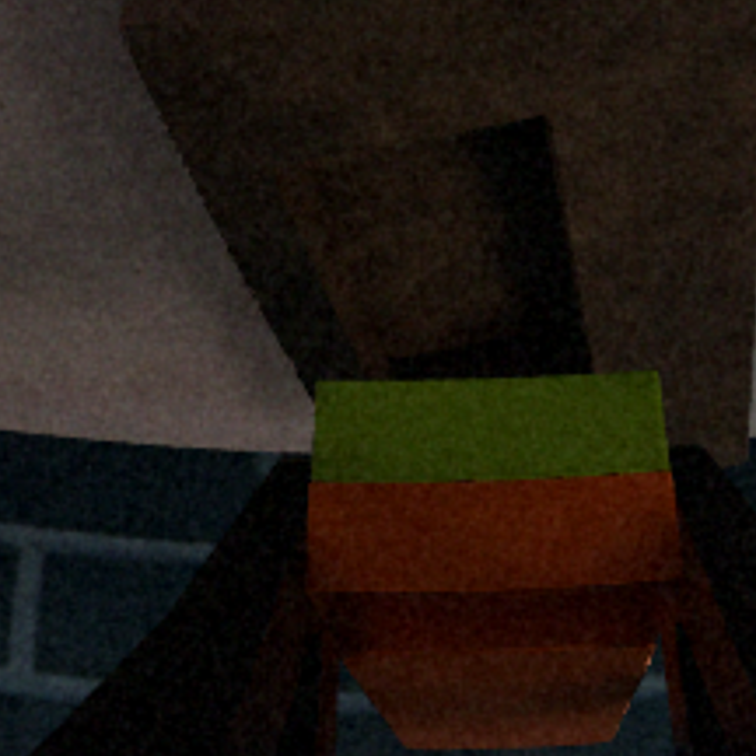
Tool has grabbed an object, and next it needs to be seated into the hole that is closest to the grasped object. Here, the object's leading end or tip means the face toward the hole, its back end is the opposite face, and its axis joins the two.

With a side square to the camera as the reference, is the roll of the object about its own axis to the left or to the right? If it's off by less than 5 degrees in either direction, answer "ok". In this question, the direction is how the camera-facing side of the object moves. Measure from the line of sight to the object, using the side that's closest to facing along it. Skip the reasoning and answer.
ok
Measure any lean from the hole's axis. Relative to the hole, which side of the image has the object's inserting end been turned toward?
Right
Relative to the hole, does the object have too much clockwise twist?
Yes.
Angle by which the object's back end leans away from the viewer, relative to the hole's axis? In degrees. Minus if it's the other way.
4
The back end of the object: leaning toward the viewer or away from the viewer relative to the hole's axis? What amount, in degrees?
away, 4 degrees
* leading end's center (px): (495, 502)
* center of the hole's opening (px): (459, 304)
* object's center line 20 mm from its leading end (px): (502, 669)
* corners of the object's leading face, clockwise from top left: (314, 379), (659, 368), (614, 574), (389, 581)
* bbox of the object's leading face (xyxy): [314, 368, 659, 581]
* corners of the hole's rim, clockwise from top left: (270, 168), (549, 113), (598, 396), (396, 435)
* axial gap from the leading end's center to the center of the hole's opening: 29.7 mm
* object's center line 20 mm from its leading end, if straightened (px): (523, 664)
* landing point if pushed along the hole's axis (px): (463, 297)
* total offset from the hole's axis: 1.7 mm
